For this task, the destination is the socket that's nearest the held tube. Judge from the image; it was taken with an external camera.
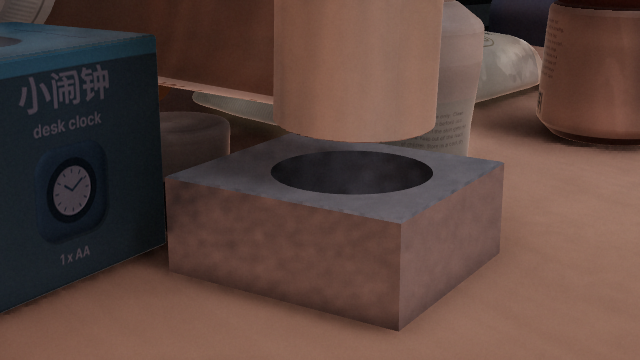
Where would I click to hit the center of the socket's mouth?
(351, 170)
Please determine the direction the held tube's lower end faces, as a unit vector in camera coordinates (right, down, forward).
[-0.03, 0.95, 0.33]
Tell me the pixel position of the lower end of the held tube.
(354, 119)
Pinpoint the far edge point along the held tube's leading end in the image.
(354, 100)
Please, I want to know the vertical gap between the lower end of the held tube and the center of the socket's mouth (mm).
14.9
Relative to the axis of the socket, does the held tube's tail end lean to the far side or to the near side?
near side
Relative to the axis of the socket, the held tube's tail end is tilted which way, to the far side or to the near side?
near side
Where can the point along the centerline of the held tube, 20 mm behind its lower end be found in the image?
(356, 48)
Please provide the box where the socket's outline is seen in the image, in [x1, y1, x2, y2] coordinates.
[271, 150, 433, 194]
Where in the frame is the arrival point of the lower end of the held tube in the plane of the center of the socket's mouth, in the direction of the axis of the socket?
(353, 171)
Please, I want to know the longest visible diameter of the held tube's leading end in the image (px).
162
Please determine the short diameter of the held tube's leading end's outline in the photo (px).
43
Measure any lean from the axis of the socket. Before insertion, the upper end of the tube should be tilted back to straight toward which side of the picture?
Left
